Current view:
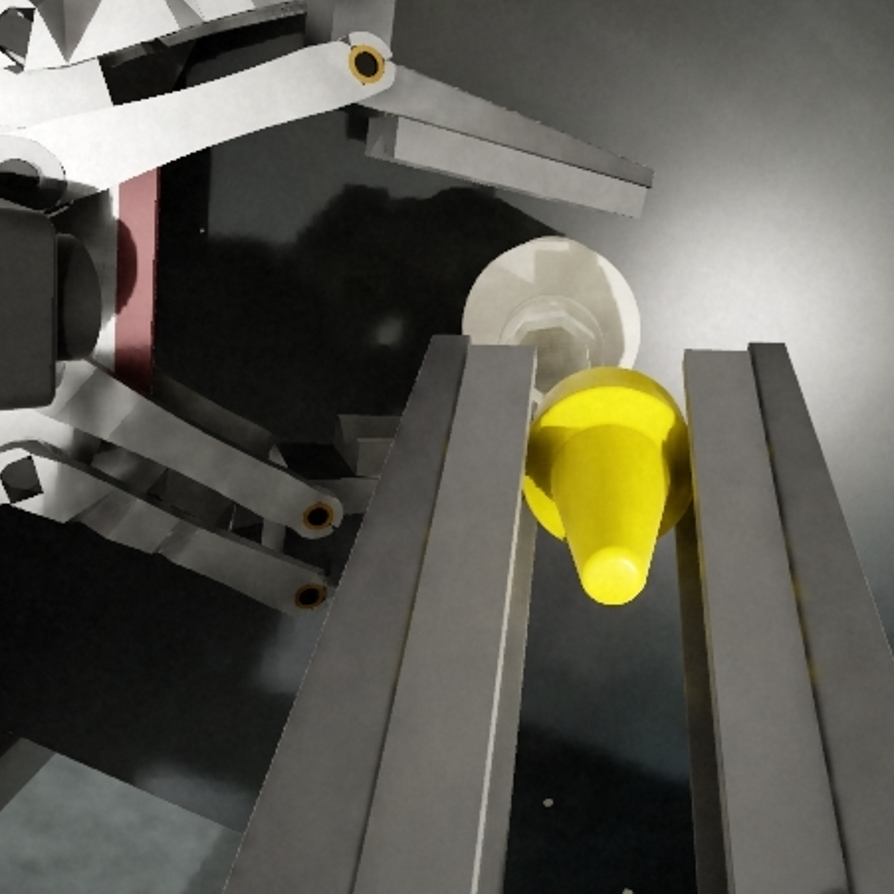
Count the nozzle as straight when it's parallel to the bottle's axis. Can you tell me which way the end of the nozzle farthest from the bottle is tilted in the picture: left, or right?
Left

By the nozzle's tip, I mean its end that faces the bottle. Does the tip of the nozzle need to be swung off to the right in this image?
No.

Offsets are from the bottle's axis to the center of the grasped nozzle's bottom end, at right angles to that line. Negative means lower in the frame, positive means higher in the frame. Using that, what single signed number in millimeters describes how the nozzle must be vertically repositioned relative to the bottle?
+6 mm

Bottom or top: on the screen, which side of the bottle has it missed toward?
bottom

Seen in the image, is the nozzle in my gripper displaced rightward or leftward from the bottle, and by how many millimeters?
Rightward, 7 mm

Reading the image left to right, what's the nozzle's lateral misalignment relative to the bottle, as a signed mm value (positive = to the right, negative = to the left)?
+7 mm
